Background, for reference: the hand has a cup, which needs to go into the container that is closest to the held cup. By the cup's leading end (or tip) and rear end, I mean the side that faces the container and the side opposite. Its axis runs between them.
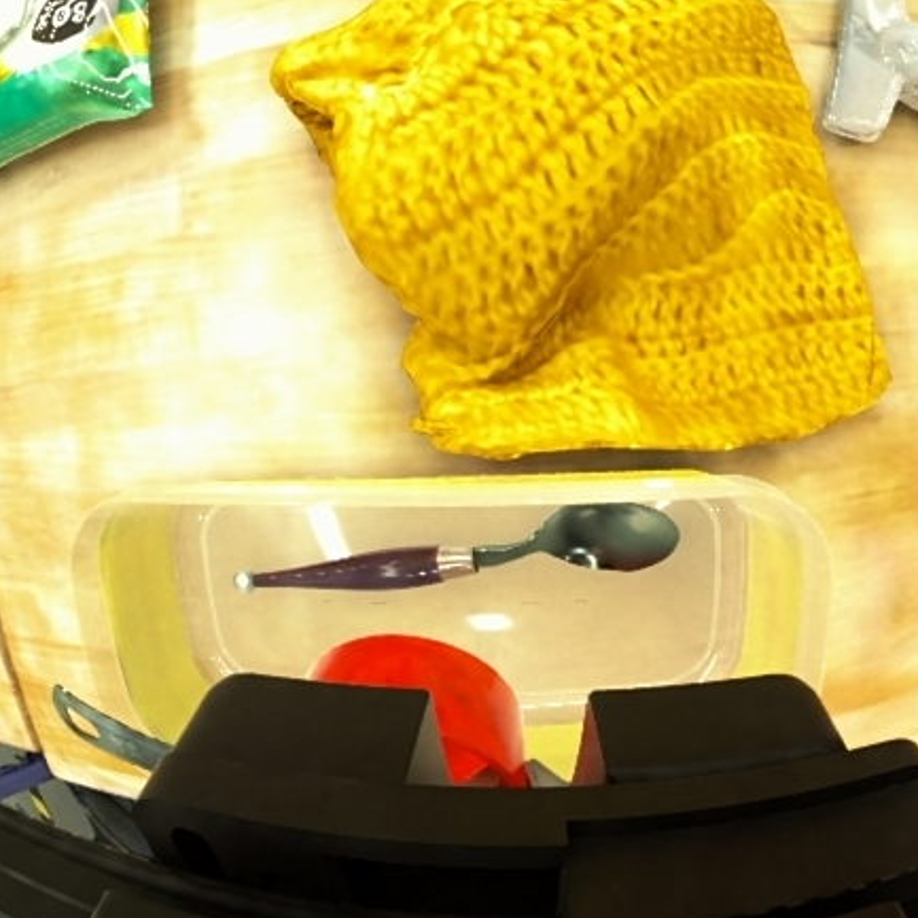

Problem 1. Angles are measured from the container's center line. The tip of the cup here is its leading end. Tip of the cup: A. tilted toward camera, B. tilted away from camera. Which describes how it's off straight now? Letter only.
A
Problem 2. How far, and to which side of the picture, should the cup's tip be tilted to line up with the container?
5° to the right
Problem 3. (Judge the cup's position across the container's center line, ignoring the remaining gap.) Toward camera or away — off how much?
2.5 mm away from the camera.
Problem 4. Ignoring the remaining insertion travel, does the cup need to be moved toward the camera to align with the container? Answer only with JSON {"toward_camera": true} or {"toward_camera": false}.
{"toward_camera": true}
